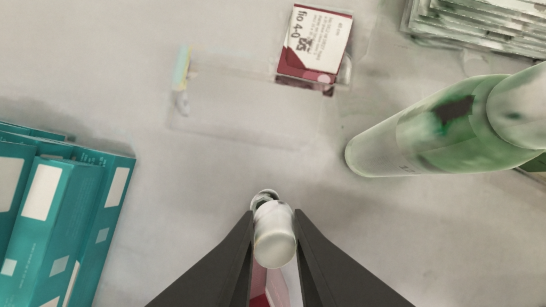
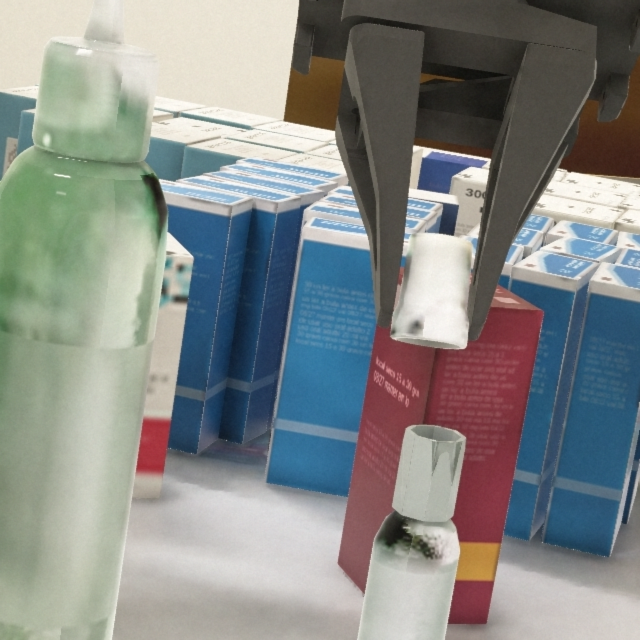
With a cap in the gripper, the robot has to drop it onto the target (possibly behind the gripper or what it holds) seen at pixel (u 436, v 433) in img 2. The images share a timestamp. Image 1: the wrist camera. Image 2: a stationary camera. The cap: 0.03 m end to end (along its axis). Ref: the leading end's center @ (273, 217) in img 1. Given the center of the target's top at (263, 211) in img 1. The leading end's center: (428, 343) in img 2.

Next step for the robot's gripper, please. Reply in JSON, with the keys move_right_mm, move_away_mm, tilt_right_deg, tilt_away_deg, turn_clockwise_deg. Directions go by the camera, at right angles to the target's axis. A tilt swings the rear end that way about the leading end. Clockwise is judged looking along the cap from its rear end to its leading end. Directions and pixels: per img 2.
{"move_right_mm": 6.5, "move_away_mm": 0.3, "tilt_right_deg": 2, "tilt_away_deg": -18, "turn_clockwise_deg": 0}
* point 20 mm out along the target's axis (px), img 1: (262, 215)
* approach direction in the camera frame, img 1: [0.00, 0.13, 0.99]
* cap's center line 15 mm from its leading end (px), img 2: (435, 290)
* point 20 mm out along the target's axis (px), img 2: (448, 365)
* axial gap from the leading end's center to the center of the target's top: 25.3 mm
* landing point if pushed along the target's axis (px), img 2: (413, 429)
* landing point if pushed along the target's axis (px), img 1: (273, 210)
